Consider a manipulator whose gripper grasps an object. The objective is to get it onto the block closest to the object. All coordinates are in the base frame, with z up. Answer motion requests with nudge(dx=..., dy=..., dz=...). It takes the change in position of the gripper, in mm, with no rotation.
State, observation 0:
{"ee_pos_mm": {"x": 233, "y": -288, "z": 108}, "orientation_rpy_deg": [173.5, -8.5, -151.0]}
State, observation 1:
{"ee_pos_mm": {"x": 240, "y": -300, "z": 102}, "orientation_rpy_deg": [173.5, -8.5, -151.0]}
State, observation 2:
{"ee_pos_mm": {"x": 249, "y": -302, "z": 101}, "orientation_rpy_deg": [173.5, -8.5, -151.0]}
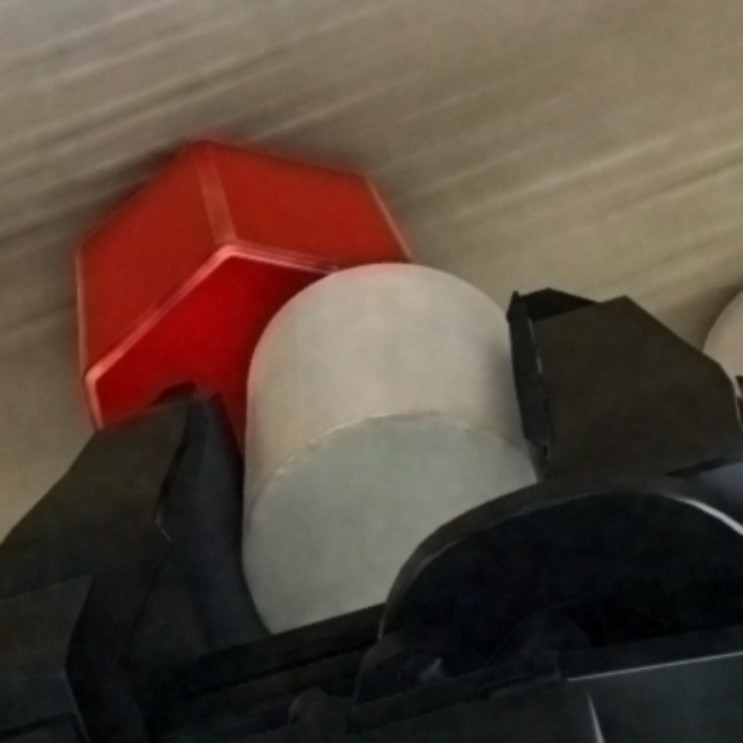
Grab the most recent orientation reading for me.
[173.5, -8.5, -151.0]

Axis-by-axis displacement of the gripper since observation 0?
{"x": 16, "y": -14, "z": -7}

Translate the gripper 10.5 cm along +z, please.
nudge(dx=0, dy=0, dz=105)

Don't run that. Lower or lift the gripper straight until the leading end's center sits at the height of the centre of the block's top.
nudge(dx=0, dy=0, dz=-5)
